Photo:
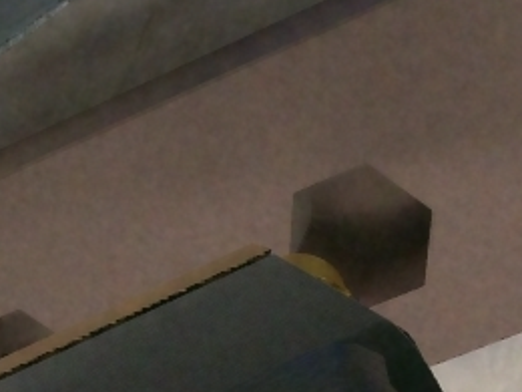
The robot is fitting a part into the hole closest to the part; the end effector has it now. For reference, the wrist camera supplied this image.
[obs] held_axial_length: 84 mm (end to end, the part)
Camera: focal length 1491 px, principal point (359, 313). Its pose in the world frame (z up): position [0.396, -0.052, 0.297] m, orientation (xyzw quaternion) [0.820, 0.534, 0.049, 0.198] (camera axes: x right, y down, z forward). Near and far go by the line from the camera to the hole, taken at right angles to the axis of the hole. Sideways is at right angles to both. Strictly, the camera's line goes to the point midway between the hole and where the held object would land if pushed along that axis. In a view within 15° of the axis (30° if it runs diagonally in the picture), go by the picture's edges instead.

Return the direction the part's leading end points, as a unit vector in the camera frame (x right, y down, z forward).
[0.01, -0.43, 0.90]
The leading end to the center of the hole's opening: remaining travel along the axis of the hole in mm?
36.4 mm
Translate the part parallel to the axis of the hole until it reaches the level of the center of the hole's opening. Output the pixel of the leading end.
(333, 218)
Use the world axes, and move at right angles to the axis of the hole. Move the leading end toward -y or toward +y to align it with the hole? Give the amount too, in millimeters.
+y, 2.7 mm
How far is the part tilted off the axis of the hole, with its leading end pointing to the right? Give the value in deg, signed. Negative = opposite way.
-7.6
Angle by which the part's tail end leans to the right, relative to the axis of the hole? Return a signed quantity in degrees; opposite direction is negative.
+7.6
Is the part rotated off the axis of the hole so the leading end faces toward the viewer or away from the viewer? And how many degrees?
toward, 0.5 degrees
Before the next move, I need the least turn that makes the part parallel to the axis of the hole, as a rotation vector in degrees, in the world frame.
[5, -6, 0]
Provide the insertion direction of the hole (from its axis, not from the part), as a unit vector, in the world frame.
[0.00, 0.00, -1.00]
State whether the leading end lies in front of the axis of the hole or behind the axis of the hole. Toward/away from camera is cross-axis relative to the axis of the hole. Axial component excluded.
in front
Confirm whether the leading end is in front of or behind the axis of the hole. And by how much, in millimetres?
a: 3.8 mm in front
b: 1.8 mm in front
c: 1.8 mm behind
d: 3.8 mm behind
b
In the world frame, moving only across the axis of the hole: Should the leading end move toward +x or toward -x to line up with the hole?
+x
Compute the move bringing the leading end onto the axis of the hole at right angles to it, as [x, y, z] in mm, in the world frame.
[5.6, 2.7, 0.0]
